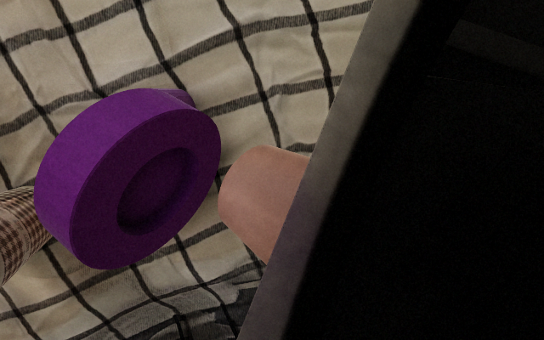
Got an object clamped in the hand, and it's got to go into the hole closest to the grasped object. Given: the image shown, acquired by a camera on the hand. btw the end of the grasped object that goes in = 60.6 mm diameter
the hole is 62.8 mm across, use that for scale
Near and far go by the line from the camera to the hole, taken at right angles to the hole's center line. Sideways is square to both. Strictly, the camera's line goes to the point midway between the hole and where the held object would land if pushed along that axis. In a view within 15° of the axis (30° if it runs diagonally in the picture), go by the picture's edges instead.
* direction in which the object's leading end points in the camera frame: [-0.73, -0.37, 0.57]
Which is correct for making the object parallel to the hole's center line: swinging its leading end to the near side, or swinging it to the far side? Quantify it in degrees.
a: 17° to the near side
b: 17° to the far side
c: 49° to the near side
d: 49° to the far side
a
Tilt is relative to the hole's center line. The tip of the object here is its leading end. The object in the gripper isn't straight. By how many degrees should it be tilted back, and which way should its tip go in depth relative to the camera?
17°, tip toward the camera
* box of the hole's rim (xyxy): [116, 147, 198, 235]
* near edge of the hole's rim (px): [131, 177]
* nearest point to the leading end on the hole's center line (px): [212, 227]
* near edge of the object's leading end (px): [228, 166]
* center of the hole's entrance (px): [162, 192]
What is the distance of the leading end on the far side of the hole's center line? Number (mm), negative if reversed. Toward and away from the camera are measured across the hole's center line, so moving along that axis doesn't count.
16
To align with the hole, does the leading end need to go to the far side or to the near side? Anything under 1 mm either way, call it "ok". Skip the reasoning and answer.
near side
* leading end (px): [251, 186]
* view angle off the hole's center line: 57°
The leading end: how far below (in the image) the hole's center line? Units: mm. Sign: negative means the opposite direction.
-34
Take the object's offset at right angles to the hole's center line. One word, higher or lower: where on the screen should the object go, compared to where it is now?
lower
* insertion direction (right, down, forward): [-0.82, -0.48, 0.31]
